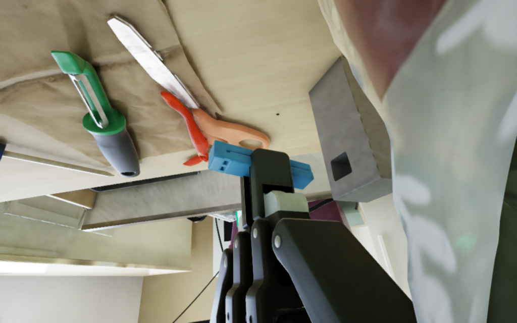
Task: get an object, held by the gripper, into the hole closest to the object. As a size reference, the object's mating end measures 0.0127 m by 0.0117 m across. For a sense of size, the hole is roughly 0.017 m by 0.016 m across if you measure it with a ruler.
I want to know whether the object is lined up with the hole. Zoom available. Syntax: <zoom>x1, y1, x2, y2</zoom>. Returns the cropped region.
<zoom>250, 140, 370, 260</zoom>
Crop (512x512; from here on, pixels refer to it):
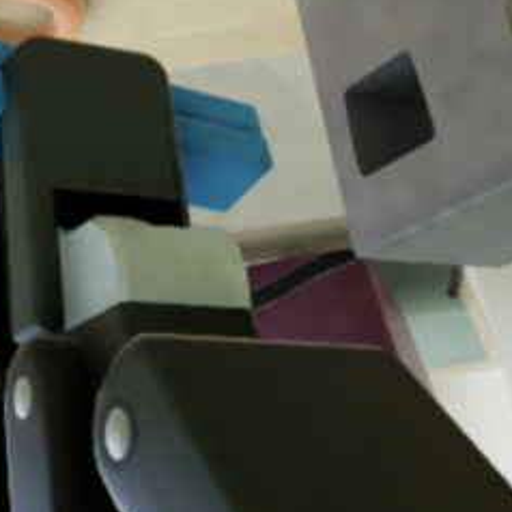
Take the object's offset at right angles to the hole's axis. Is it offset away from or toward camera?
Toward
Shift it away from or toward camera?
Away
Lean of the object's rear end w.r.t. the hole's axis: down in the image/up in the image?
up
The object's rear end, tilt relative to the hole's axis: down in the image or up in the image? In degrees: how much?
5° up
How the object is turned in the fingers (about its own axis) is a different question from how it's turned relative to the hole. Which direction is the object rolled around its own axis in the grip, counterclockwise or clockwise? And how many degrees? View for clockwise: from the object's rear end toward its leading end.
11° counterclockwise
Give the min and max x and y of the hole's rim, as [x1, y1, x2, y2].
[340, 45, 436, 179]
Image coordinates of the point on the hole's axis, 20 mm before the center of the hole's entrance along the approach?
[285, 99]
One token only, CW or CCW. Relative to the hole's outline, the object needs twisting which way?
CW
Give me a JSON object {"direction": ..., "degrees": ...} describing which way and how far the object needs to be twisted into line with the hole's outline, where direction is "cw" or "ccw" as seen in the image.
{"direction": "cw", "degrees": 12}
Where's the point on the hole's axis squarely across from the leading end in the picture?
[226, 90]
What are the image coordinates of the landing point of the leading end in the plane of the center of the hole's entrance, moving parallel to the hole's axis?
[410, 179]
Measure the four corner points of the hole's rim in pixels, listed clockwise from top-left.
[340, 93], [410, 45], [436, 137], [361, 179]
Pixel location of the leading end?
[246, 160]
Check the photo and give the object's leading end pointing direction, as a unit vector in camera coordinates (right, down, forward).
[0.91, 0.21, 0.37]
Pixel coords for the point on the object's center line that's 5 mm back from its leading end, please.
[216, 153]
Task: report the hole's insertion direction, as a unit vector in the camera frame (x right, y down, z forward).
[0.91, 0.12, 0.40]
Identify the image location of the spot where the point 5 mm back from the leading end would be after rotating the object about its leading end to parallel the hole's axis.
[216, 156]
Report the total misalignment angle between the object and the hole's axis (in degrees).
5
